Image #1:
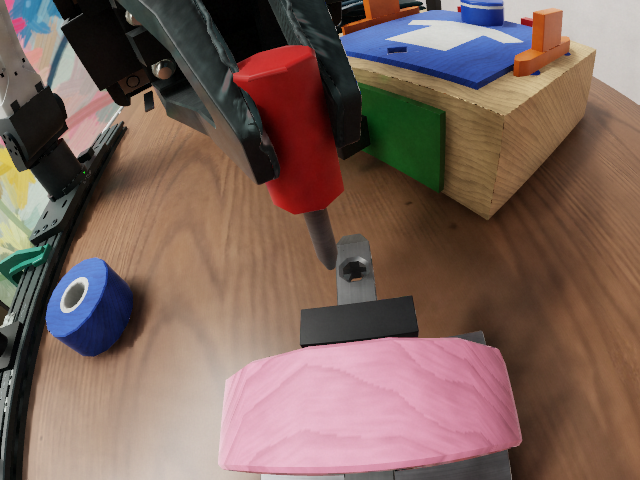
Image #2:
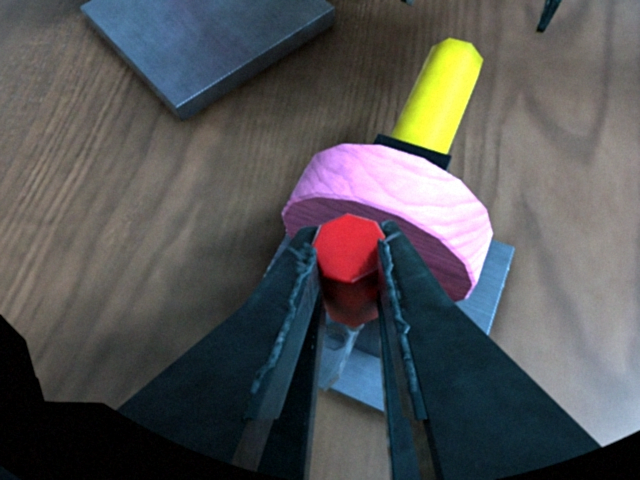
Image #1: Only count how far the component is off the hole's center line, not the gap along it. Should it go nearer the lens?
No
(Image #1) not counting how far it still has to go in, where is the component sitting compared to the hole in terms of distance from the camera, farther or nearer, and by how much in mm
nearer, 2.0 mm
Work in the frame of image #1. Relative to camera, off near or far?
Near
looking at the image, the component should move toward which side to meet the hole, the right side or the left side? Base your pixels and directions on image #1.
the right side
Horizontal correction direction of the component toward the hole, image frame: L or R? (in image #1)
R
